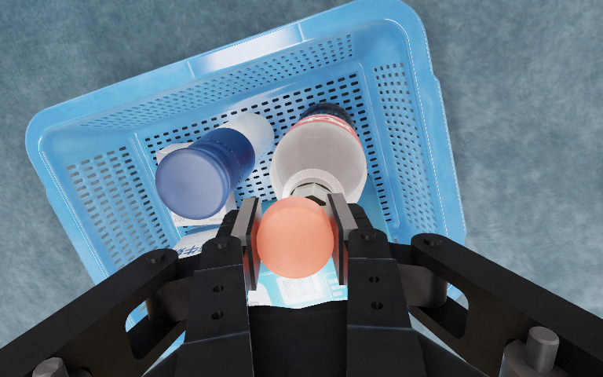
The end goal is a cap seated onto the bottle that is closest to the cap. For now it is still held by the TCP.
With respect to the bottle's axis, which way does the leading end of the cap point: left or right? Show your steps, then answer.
Leading end at [295, 229]
10 mm back along its center line: [295, 238]
If it were straight, that would be at [292, 240]
The difference has a component of 2.2 px right
At about 2.56 px/mm, that's 2.2 / 2.56 = 0.9 mm
Its tail end leans asin(0.9 / 10) = 5° that way, so its leading end points left
Answer: Left
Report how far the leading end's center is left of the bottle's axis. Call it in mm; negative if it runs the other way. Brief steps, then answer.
Leading end at [295, 229], bottle at [309, 216]
Gap along the axis ≈ 14.4 mm
Pushed straight on, it lands at [298, 215]
Its miss has a component of 10.7 px left
Scale that way ≈ 2.19 px/mm
Offset = 10.7 / 2.19 = 4.9 mm
Answer: 4.9
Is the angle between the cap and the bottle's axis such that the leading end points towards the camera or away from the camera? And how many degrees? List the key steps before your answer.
Leading end at [295, 229]
10 mm back along its center line: [295, 238]
If it were straight, that would be at [292, 240]
The difference has a component of 2.6 px towards the camera
At about 2.27 px/mm, that's 2.6 / 2.27 = 1.1 mm
Its tail end leans asin(1.1 / 10) = 6° that way, so its leading end points away from the camera
Answer: 6° away
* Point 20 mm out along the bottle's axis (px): [305, 236]
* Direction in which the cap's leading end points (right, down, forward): [-0.01, -0.24, 0.97]
